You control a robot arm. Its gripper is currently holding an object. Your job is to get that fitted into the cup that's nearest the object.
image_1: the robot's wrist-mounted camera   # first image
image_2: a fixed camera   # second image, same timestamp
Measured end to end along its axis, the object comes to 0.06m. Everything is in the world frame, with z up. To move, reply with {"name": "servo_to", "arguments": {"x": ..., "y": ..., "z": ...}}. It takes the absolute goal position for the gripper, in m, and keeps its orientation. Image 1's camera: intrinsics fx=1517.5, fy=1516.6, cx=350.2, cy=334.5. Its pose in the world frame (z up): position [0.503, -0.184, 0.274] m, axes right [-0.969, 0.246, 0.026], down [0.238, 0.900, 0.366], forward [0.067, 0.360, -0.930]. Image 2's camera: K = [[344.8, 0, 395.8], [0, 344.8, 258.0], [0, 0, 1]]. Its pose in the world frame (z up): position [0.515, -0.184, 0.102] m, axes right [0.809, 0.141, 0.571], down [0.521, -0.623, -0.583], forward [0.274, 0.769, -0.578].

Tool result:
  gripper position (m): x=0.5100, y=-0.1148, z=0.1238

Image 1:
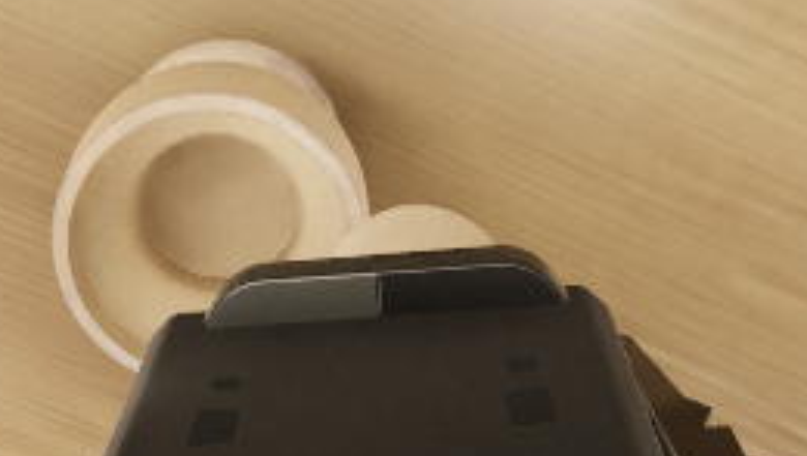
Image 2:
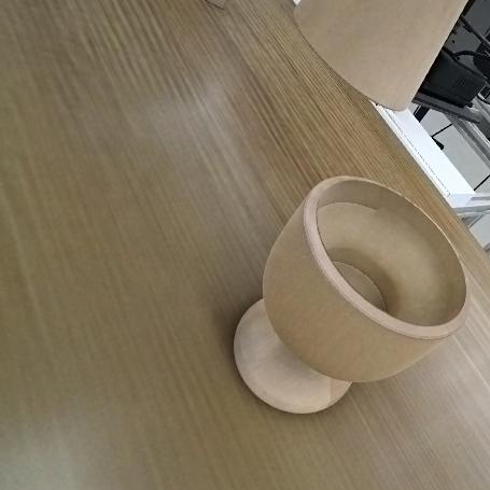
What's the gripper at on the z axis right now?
0.1238

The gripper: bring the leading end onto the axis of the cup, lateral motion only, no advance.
{"name": "servo_to", "arguments": {"x": 0.5391, "y": -0.1201, "z": 0.1238}}

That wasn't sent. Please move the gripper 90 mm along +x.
{"name": "servo_to", "arguments": {"x": 0.6000, "y": -0.1148, "z": 0.1238}}
